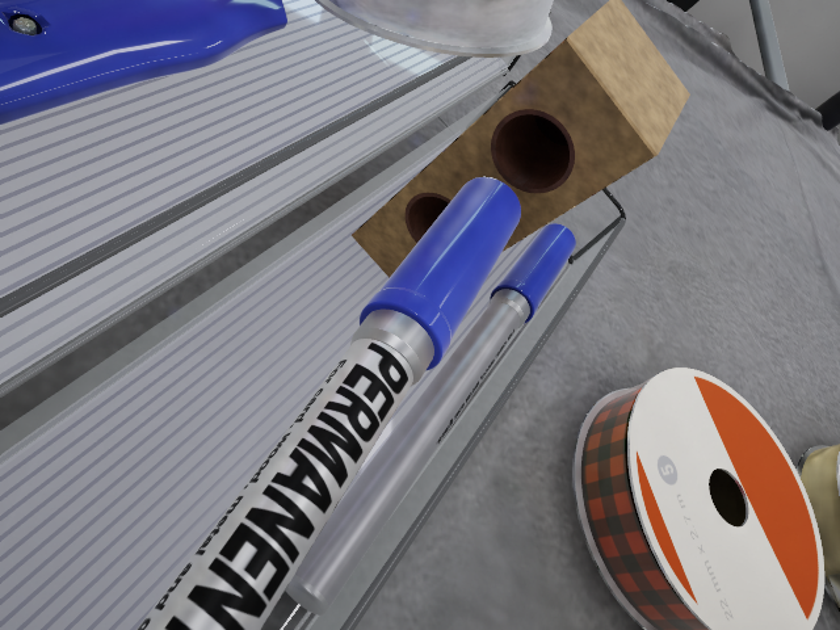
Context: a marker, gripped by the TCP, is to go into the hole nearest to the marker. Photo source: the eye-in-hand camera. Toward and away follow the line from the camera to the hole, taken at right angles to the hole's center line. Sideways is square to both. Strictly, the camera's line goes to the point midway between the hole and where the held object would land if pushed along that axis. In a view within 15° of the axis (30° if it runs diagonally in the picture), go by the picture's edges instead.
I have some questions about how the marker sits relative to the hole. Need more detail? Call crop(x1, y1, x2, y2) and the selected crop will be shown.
crop(280, 0, 680, 400)
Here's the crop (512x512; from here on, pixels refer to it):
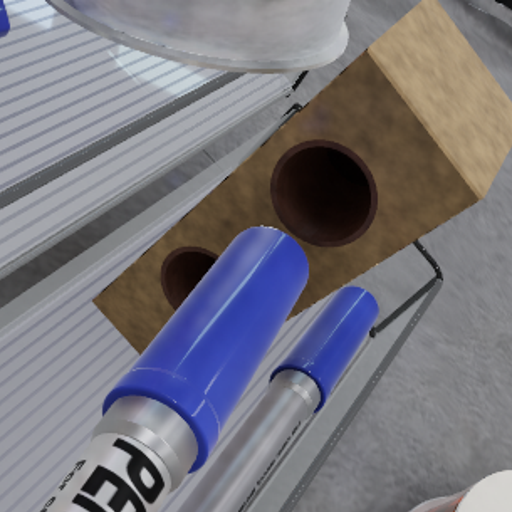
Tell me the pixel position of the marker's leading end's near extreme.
(293, 236)
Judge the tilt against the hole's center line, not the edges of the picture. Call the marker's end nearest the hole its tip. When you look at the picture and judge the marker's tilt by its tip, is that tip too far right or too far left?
The tip is too far left.
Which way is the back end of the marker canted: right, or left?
It's canted right.
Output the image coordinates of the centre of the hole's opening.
(322, 195)
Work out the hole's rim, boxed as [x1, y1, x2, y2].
[276, 146, 371, 241]
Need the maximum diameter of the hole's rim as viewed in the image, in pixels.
100
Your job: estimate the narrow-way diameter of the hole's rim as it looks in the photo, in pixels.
90
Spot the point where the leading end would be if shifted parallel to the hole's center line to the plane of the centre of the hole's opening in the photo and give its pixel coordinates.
(305, 221)
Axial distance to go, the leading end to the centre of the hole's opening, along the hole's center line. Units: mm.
17.9 mm
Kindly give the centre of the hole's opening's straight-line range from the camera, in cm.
15.2 cm
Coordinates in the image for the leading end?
(269, 263)
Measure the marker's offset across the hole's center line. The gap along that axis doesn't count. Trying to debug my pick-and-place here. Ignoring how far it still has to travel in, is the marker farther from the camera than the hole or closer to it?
Farther
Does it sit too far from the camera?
Yes.
